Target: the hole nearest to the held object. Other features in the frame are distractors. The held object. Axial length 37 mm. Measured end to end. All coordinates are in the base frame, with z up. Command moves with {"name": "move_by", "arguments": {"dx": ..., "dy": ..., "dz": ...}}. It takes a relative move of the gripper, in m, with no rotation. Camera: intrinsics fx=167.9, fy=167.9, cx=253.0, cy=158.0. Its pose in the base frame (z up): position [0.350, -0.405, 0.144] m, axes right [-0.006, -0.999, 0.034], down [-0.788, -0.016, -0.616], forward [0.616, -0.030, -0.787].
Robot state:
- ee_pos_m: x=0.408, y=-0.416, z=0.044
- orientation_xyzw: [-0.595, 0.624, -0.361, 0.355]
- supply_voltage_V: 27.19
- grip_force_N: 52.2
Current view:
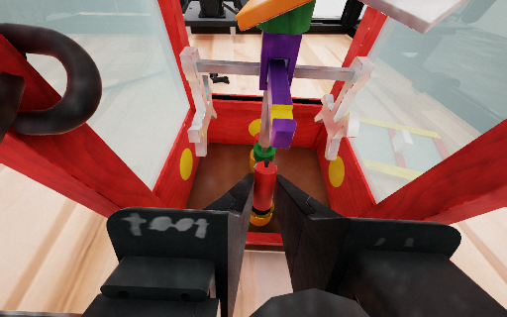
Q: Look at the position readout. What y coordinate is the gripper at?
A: -0.416 m
